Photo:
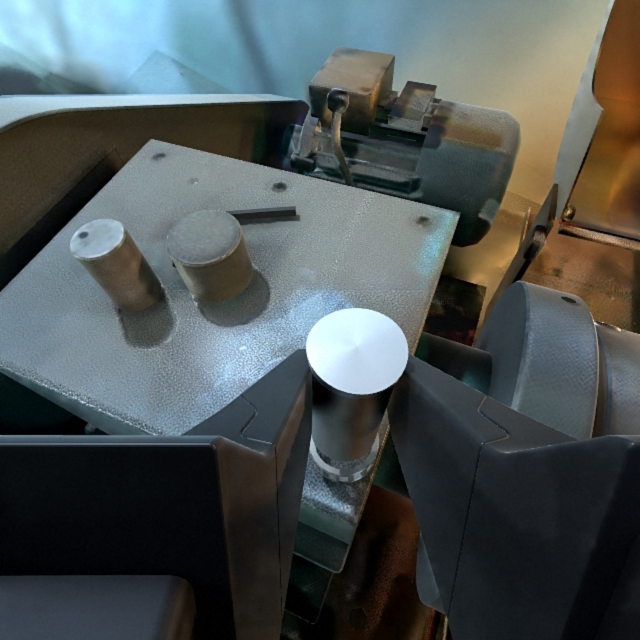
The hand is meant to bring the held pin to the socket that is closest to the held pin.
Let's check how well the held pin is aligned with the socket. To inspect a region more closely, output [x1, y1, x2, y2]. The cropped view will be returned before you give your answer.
[230, 340, 450, 560]
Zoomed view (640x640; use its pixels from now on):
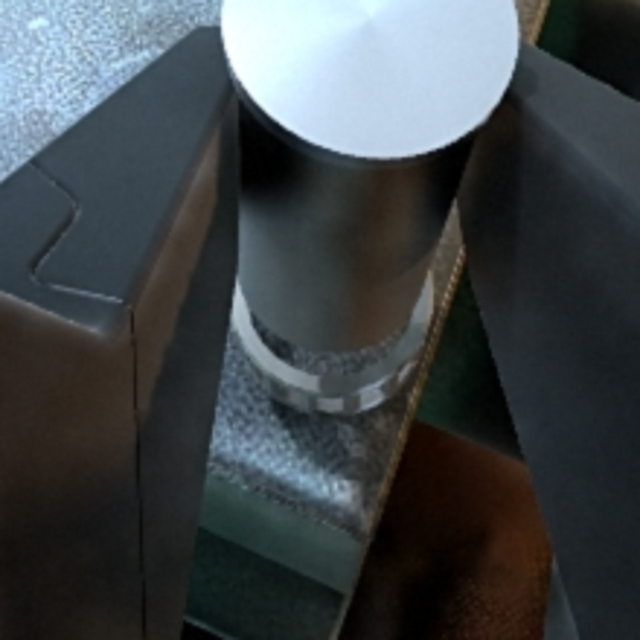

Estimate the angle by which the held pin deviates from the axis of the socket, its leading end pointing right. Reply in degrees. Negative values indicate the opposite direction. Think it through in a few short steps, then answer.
Leading end at [329, 258]
30 mm back along its center line: [352, 122]
If it were straight, that would be at [329, 151]
The difference has a component of 24.5 px right
At about 12.1 px/mm, that's 24.5 / 12.1 = 2.0 mm
Its top leans asin(2.0 / 30) = 4° that way, so its leading end points left
Final answer: -4

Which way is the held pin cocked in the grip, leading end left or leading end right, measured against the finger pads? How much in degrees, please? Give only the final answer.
0°

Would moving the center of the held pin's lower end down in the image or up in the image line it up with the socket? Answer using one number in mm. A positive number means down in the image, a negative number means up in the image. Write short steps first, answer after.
Leading end at [329, 258], socket at [329, 287]
Gap along the axis ≈ 20.3 mm
Pushed straight in, it lands at [330, 309]
Its miss has a component of 21.9 px down in the image
Scale that way ≈ 8.5 px/mm
Offset = 21.9 / 8.5 = 2.6 mm
Final answer: -2.6

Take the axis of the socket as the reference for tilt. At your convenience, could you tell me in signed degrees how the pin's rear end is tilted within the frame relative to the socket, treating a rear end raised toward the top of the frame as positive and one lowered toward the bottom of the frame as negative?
+5°

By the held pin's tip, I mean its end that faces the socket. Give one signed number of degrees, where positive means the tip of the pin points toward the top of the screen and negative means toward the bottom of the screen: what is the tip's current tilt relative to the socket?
-5
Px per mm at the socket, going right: 8.4
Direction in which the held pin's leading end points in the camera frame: [-0.02, 0.60, 0.80]
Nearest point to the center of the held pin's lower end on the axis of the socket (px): [329, 234]
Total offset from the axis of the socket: 2.6 mm
